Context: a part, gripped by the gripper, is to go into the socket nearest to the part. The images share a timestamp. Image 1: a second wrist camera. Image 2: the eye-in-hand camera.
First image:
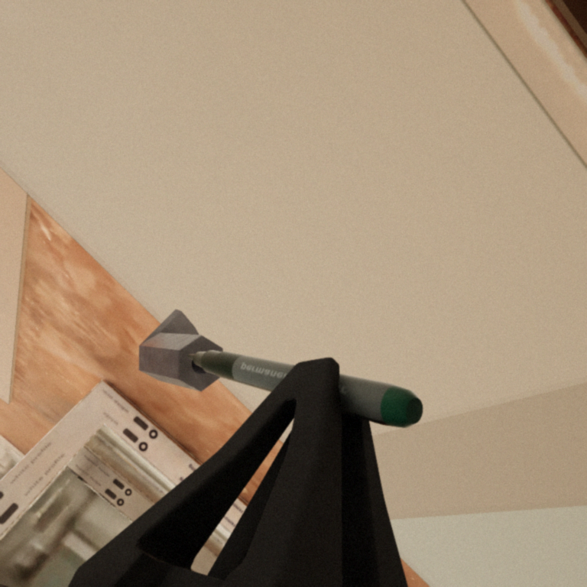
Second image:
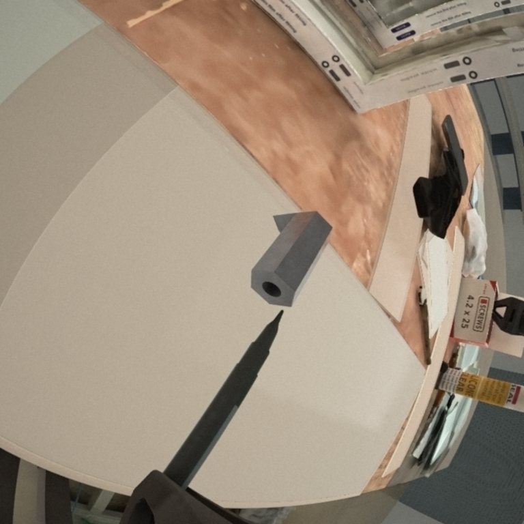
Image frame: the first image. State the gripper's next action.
Tilt the part's back end 2° up in the image, pivoting on its leading end. Move the part 2.5 mm down in the image and 9.7 mm away from the camera. Then push it straight in.
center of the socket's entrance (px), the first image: (201, 363)
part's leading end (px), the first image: (188, 355)
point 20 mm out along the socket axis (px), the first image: (222, 366)
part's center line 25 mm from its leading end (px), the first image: (213, 361)
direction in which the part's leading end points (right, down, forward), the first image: [-0.59, 0.01, 0.81]
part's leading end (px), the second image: (283, 309)
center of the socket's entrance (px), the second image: (271, 289)
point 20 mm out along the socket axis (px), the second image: (249, 321)
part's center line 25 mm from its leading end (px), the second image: (257, 352)
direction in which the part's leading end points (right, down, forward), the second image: [0.47, -0.62, 0.63]
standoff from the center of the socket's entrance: 4.4 mm
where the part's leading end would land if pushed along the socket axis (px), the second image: (287, 302)
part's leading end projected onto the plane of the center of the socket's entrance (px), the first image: (183, 355)
